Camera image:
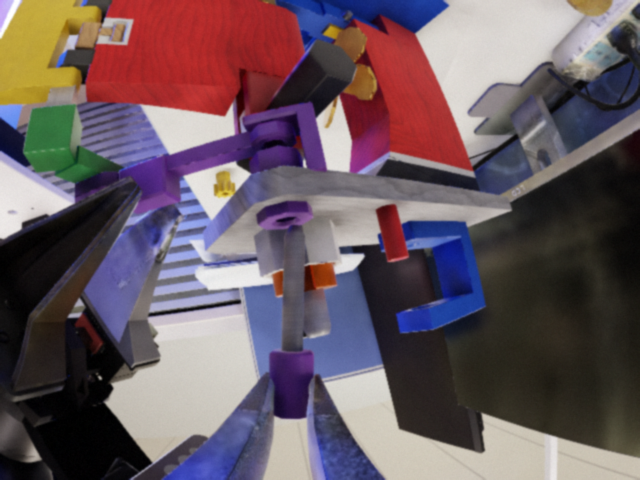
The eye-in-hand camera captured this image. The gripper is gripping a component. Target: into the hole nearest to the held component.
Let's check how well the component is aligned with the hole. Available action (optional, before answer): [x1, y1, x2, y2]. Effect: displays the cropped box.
[200, 180, 350, 330]
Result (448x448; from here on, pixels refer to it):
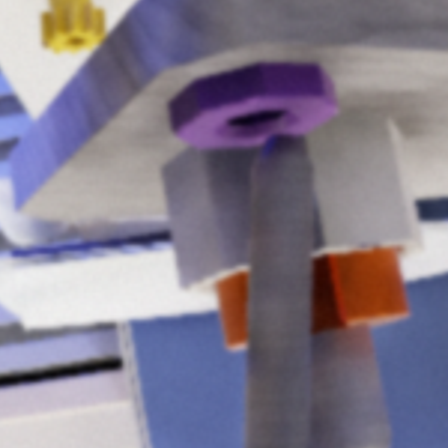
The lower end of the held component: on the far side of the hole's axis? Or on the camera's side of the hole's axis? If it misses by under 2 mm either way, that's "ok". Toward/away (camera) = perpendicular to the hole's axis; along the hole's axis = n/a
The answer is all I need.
ok
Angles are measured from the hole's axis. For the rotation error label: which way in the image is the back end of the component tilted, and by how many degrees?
Left, 11.8°
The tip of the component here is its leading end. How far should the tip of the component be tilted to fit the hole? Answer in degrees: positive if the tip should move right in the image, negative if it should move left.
-11.8°
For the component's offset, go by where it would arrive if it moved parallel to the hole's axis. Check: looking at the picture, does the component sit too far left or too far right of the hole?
Too far right
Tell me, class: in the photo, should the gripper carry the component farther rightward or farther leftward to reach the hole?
It should carry it farther leftward.
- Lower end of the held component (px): [284, 137]
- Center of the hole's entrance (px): [256, 124]
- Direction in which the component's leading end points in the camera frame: [0.01, -0.98, 0.21]
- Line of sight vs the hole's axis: 74.2°
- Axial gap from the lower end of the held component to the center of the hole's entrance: 2.2 mm
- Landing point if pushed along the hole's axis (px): [280, 118]
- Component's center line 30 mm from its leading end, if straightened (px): [333, 401]
